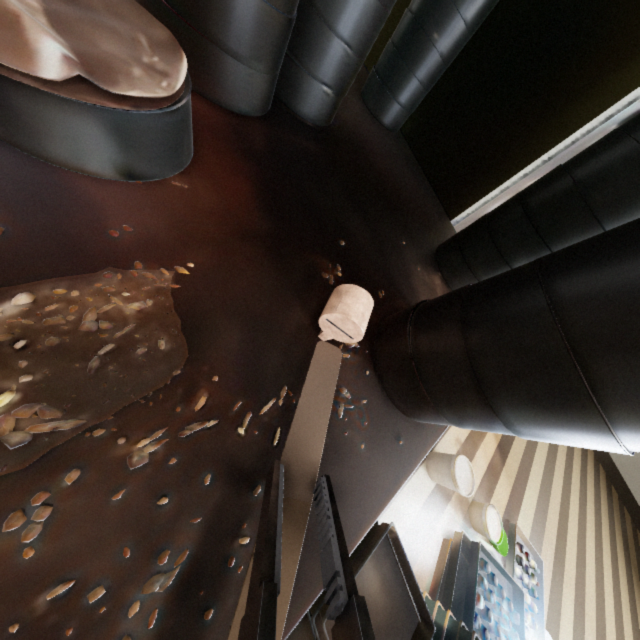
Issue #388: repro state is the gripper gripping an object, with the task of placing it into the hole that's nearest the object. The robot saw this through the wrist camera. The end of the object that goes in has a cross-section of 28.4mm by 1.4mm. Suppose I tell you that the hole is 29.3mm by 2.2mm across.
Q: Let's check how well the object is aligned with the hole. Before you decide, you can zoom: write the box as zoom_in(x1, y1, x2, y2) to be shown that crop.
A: zoom_in(210, 270, 390, 450)
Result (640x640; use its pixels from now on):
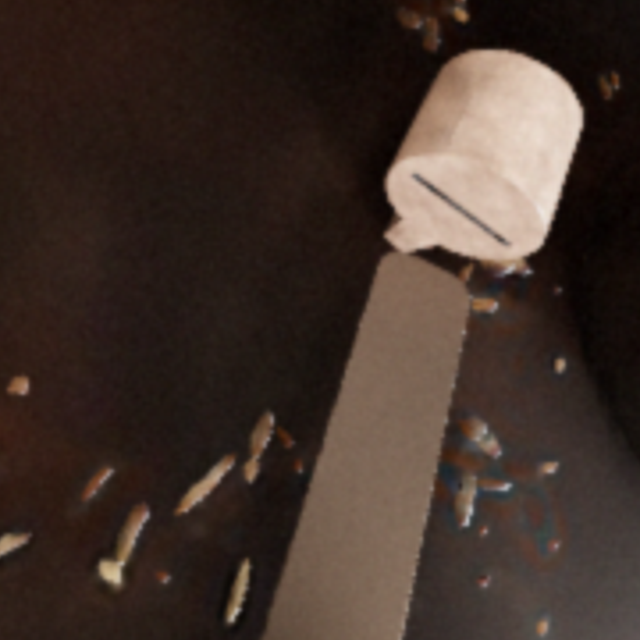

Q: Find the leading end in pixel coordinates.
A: (430, 264)

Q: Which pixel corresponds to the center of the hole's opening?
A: (462, 211)

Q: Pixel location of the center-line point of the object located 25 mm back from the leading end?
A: (408, 350)

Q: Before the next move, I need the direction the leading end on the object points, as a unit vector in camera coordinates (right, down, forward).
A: [0.25, -0.80, 0.54]

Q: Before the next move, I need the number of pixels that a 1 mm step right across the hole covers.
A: 3.7

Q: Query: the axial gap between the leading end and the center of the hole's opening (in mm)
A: 15

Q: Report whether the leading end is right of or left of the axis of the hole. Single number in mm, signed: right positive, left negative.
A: -2

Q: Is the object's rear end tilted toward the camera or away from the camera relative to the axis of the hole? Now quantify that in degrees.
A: 0 degrees

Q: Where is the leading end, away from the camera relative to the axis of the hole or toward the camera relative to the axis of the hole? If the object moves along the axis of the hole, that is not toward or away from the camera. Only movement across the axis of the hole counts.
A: Away
